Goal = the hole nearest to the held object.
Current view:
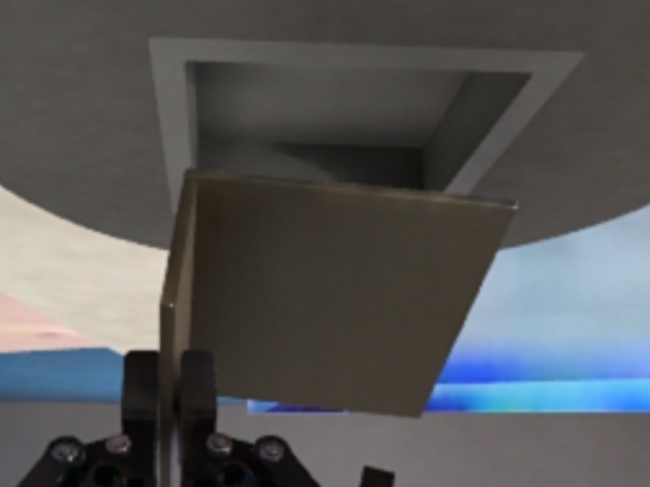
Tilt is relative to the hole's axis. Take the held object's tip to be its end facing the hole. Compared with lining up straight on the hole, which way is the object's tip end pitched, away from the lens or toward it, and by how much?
Away from the lens, 28°
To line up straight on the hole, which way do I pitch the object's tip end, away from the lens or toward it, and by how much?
Toward the lens, 28°
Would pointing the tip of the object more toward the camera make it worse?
No
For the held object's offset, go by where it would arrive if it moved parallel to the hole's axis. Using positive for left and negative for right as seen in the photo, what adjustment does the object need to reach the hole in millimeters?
-2.0 mm
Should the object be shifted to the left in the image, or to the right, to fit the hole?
It should be shifted to the right.
